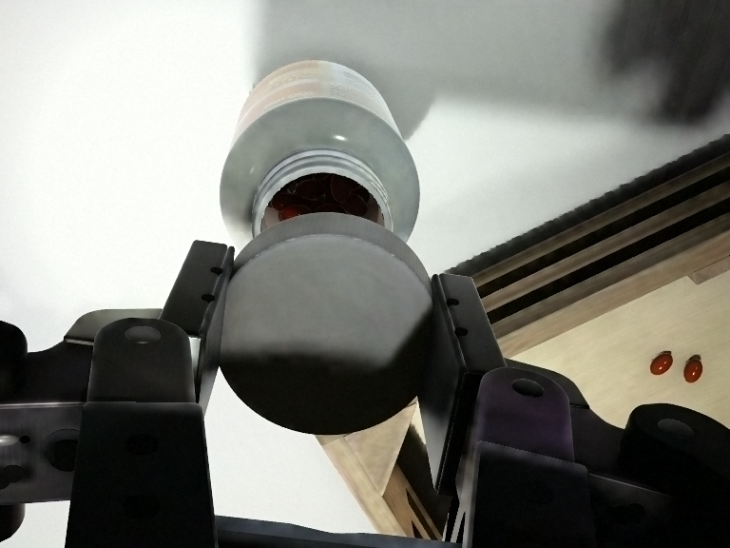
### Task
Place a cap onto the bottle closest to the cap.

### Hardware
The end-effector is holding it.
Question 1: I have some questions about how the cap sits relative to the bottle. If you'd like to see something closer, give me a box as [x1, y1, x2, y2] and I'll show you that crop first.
[130, 10, 550, 430]
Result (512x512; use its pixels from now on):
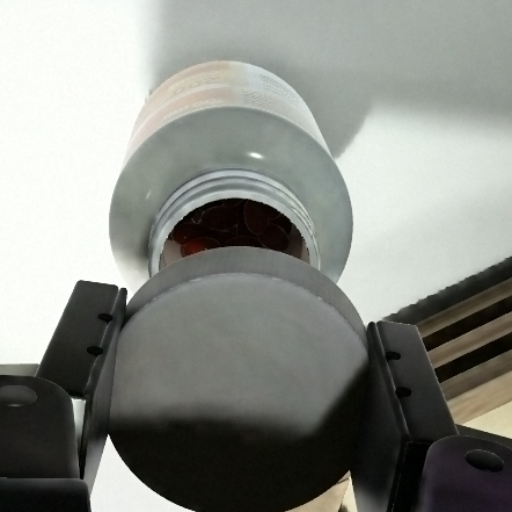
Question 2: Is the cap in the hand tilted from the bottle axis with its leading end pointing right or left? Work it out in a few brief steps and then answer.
Leading end at (241, 370)
10 mm back along its center line: (239, 400)
If it were straight, that would be at (243, 401)
The difference has a component of 4.0 px left
At about 6.97 px/mm, that's 4.0 / 6.97 = 0.6 mm
Its back end leans asin(0.6 / 10) = 3° that way, so its leading end points right
Final answer: Right
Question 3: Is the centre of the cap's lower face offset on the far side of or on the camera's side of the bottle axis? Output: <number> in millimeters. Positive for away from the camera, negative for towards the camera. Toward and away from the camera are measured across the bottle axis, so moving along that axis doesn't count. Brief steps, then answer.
Leading end at (241, 370), bottle at (235, 271)
Gap along the axis ≈ 56.7 mm
Pushed straight on, it lands at (231, 246)
Its miss has a component of 25.3 px towards the camera
Scale that way ≈ 4.61 px/mm
Offset = 25.3 / 4.61 = 5.5 mm
Final answer: -5.5
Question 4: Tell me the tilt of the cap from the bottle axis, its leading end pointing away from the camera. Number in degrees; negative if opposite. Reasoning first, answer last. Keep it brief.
Leading end at (241, 370)
10 mm back along its center line: (239, 400)
If it were straight, that would be at (243, 401)
The difference has a component of 0.6 px towards the camera
At about 6.17 px/mm, that's 0.6 / 6.17 = 0.1 mm
Its back end leans asin(0.1 / 10) = 1° that way, so its leading end points away from the camera
Final answer: +1
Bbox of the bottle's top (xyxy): [151, 190, 318, 347]
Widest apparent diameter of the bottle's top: 168 px
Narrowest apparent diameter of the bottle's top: 156 px
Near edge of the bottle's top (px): (228, 189)
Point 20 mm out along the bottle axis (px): (238, 309)
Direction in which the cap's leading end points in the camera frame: [-0.02, -0.40, 0.92]
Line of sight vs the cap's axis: 26 degrees
